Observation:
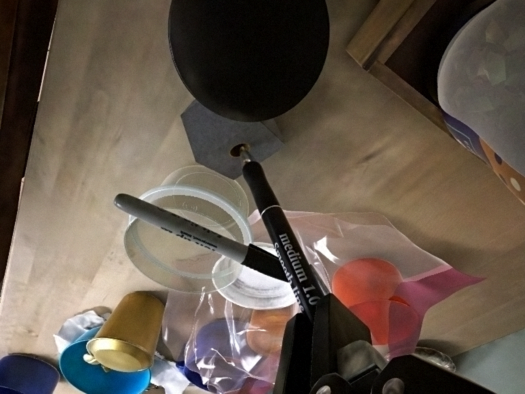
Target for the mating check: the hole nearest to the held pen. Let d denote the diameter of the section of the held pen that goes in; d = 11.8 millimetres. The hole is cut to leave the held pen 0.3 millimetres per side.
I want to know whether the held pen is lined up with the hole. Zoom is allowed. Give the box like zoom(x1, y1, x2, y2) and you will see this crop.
zoom(190, 110, 290, 210)
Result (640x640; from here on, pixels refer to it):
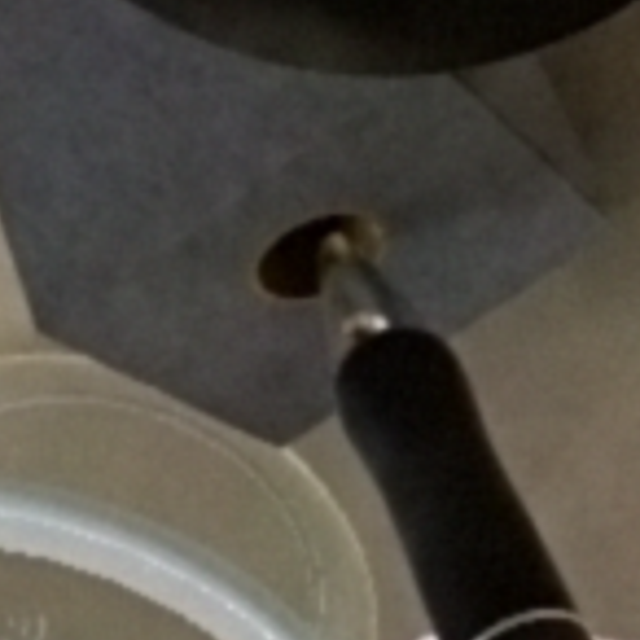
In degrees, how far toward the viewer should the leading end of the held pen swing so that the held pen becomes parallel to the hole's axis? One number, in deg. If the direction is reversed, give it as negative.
+15
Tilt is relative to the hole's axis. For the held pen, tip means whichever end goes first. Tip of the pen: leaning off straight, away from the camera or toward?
Away
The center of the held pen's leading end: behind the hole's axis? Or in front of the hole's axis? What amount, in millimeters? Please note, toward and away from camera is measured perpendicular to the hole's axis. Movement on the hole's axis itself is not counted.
in front, 1.9 mm
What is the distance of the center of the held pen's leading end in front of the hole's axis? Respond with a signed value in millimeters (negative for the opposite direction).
+1.9
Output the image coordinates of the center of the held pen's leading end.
(332, 244)
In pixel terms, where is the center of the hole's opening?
(320, 257)
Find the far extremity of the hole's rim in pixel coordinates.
(334, 290)
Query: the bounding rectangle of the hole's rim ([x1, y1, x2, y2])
[257, 214, 381, 299]
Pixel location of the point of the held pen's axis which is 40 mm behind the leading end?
(471, 547)
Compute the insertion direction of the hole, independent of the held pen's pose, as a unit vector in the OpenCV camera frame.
[-0.36, -0.84, 0.40]
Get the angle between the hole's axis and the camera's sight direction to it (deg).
56°
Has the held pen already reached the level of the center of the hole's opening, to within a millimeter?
yes
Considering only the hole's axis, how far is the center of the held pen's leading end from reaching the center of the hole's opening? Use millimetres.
0.4 mm
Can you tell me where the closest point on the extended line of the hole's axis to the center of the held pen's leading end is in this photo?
(321, 261)
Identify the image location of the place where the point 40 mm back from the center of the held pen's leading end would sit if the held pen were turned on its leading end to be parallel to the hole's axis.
(486, 608)
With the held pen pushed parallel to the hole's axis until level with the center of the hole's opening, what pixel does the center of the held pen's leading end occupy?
(331, 240)
